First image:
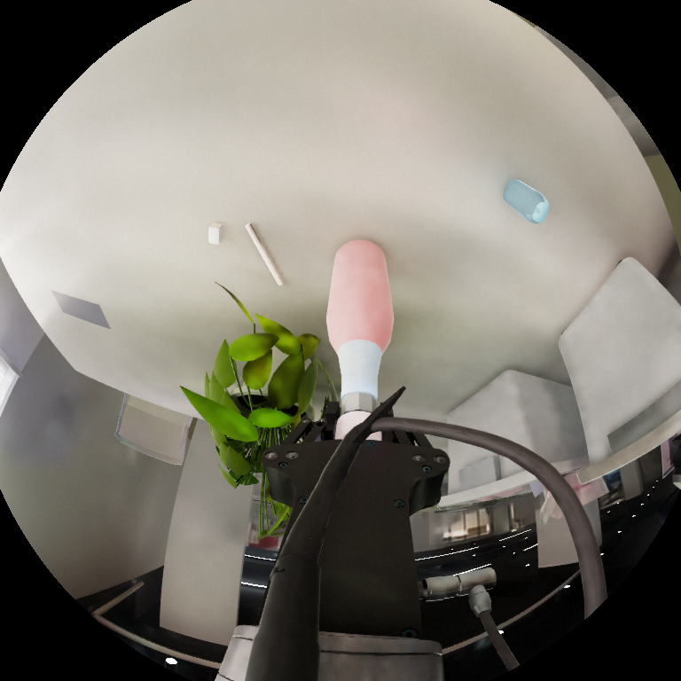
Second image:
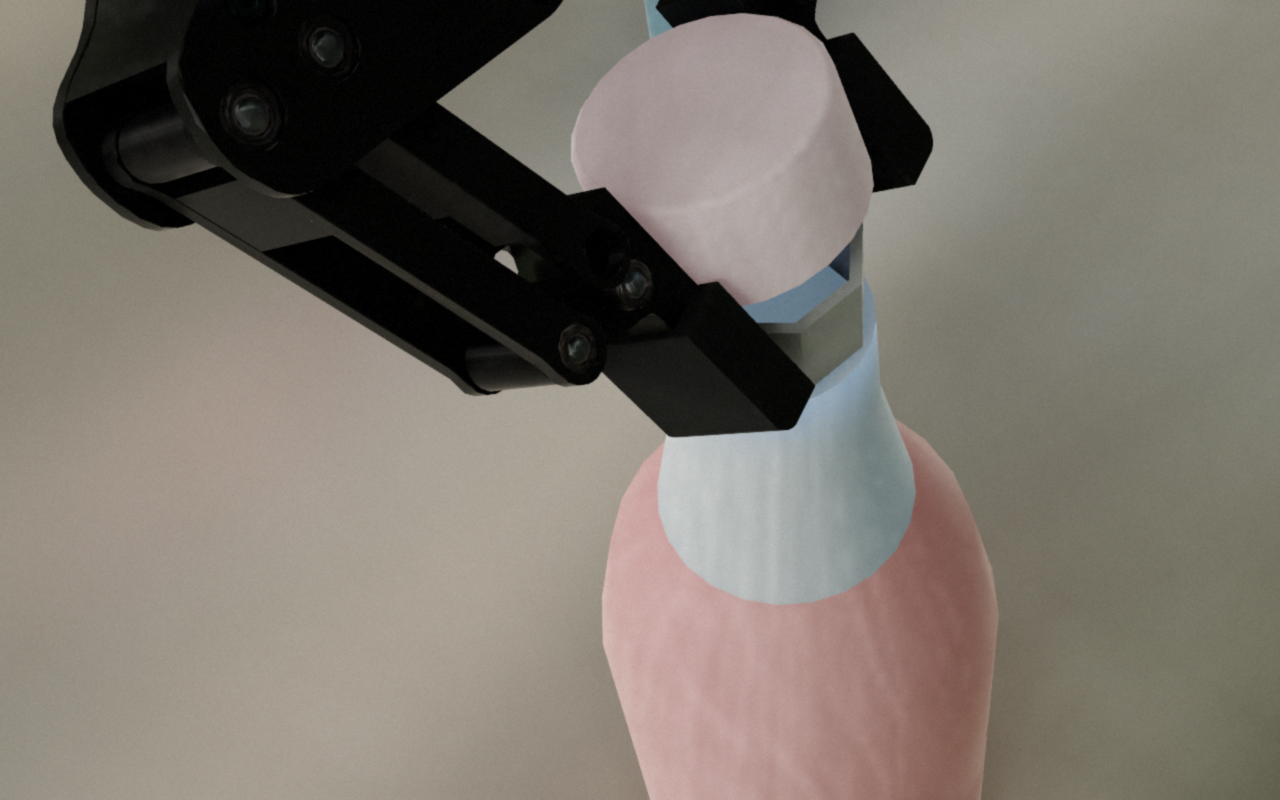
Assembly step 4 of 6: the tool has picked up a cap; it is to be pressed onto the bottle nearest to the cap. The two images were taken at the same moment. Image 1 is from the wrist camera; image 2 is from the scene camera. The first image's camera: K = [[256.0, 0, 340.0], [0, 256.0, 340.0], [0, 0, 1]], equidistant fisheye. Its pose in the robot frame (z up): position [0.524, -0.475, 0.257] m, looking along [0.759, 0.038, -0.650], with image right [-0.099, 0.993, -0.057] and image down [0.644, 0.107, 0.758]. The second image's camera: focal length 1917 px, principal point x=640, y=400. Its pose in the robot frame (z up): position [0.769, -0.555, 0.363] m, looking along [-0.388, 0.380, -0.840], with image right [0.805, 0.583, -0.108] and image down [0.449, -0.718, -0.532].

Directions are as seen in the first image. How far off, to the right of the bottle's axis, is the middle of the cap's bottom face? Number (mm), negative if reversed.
0.3
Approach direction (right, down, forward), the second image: [0.11, 0.53, 0.84]
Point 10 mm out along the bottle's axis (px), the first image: x=358, y=430
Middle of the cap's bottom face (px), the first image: x=359, y=425
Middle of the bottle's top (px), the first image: x=358, y=416
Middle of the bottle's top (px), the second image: x=762, y=250
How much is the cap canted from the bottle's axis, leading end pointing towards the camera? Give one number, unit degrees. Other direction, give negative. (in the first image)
-15
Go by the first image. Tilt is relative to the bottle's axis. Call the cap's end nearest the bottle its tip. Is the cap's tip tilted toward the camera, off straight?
No.
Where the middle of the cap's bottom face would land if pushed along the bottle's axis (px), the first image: x=359, y=415
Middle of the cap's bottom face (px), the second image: x=743, y=205
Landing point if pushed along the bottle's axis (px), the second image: x=747, y=243
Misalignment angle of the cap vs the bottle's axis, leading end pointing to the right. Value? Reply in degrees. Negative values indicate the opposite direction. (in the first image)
1
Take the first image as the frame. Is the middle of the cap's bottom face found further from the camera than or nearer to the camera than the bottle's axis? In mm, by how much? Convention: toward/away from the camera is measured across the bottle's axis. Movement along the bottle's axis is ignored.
2.0 mm nearer
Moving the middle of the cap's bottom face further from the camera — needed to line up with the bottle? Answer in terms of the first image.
Yes
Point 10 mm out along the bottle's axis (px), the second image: x=757, y=196
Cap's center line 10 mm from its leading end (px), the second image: x=716, y=144
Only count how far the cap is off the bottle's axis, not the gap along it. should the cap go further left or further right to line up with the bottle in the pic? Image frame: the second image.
further right
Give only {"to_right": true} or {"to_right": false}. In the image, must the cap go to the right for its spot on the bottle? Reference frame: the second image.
{"to_right": true}
